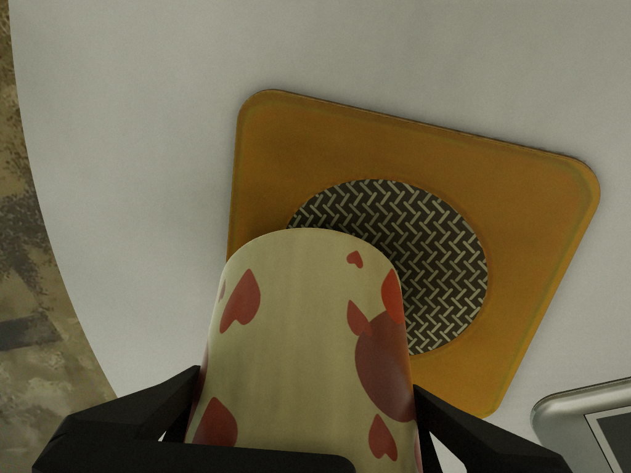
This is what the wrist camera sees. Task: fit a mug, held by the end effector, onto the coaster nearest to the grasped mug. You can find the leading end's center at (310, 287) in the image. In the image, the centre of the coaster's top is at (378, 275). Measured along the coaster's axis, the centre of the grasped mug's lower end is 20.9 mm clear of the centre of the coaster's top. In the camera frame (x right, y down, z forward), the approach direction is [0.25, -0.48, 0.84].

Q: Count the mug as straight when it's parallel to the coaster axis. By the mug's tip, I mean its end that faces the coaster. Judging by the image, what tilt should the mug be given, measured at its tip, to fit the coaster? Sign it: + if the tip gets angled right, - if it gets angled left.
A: 16°

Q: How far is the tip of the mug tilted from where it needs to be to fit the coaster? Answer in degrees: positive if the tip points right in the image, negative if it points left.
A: -16°

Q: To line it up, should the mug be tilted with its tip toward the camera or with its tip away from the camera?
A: Tilt it 13° with its tip away from the camera.

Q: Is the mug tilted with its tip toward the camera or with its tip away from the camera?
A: It's tilted 13° with its tip toward the camera.

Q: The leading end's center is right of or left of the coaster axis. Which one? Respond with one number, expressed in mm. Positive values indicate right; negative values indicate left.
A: -27

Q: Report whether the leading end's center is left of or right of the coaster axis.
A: left

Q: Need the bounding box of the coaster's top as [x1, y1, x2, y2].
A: [218, 81, 618, 429]

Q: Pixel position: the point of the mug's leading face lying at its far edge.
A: (291, 335)

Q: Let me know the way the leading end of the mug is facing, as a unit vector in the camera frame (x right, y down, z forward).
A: [0.03, -0.71, 0.70]

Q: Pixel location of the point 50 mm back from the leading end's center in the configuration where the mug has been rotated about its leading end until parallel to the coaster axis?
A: (276, 362)

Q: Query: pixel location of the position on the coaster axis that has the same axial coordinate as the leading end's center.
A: (371, 301)
